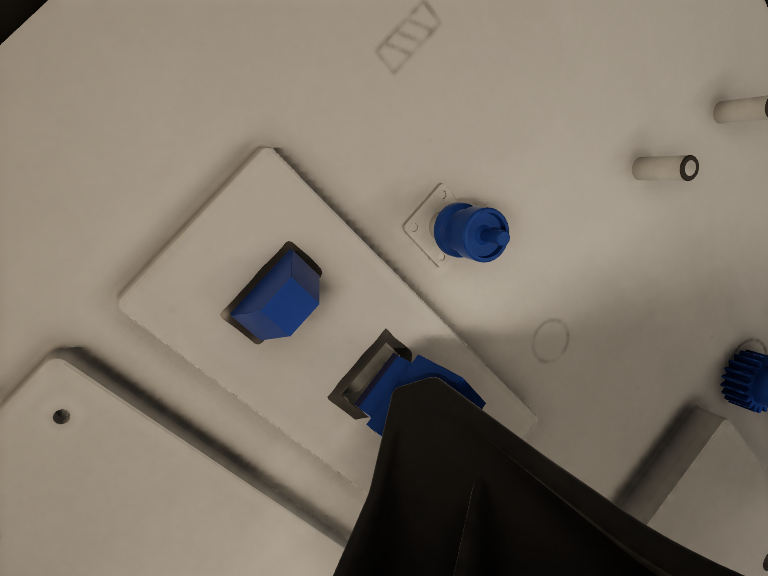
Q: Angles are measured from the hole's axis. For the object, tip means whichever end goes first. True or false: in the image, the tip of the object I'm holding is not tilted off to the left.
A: False
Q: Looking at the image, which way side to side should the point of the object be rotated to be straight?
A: Right
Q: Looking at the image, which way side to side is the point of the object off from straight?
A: Left
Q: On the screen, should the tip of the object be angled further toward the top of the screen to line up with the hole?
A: No
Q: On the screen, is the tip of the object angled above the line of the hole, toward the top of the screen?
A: Yes
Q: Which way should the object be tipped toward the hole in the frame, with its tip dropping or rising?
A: dropping
